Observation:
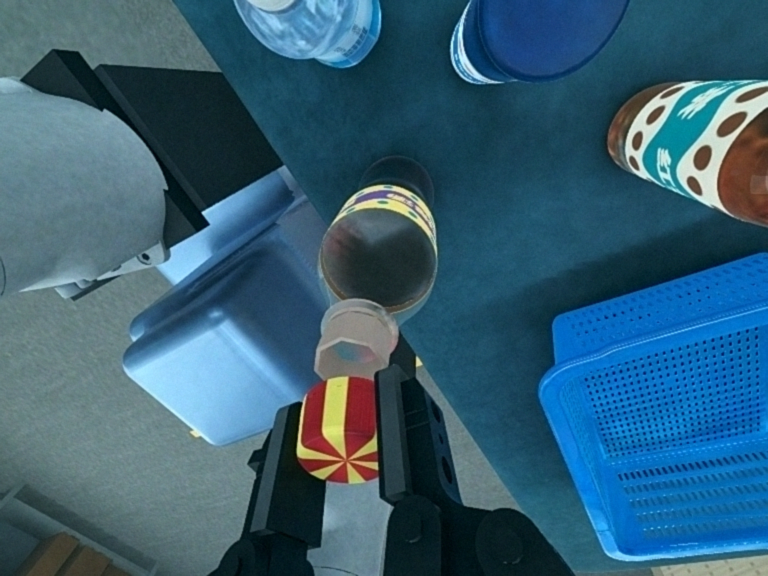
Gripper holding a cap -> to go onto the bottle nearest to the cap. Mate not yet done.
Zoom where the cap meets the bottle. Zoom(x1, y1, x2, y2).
zoom(200, 280, 420, 500)
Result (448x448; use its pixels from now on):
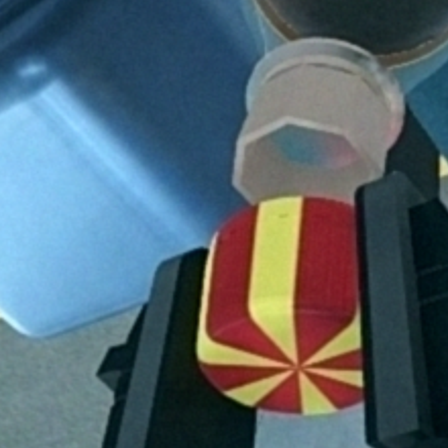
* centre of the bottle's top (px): (306, 178)
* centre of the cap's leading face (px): (307, 260)
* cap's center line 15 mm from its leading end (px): (300, 347)
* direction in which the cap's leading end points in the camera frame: [-0.01, -0.56, 0.83]
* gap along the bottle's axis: 0.79 cm
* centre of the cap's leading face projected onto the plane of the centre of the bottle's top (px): (315, 224)
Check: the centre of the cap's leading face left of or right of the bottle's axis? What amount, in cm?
right, 0.35 cm
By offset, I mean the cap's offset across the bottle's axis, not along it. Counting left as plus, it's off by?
-3.5 mm
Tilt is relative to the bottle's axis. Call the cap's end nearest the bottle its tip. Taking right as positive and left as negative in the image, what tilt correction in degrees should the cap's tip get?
7°
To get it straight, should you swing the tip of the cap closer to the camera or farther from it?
farther
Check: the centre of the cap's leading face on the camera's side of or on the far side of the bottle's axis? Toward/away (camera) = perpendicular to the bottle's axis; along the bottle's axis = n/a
far side
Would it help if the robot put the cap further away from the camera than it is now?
No
